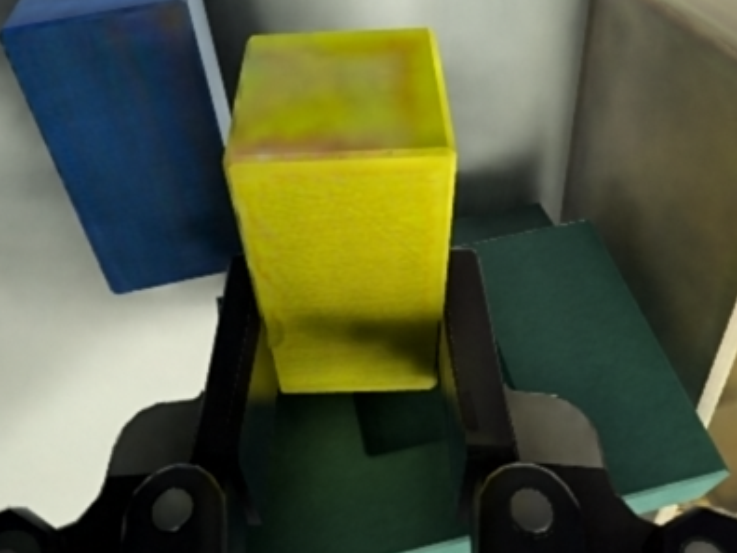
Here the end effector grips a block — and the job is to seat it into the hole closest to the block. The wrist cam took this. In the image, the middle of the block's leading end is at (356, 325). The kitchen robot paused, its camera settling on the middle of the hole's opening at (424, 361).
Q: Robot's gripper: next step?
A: Tilt the block's tail end 6 deg toward the camera, pivoting on its leading end. Turn it 11 deg counterclockwise, as seen from its tail end. Move the block 13 mm right and 5 mm toward the camera. Then guide it straight in.
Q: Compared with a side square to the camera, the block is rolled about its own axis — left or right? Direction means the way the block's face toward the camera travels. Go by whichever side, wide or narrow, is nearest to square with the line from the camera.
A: Left
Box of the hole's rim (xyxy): [334, 280, 527, 458]
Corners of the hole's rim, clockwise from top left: (334, 311), (474, 280), (527, 419), (365, 458)
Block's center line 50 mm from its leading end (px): (340, 136)
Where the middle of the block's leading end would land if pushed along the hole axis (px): (357, 338)
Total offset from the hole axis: 14 mm
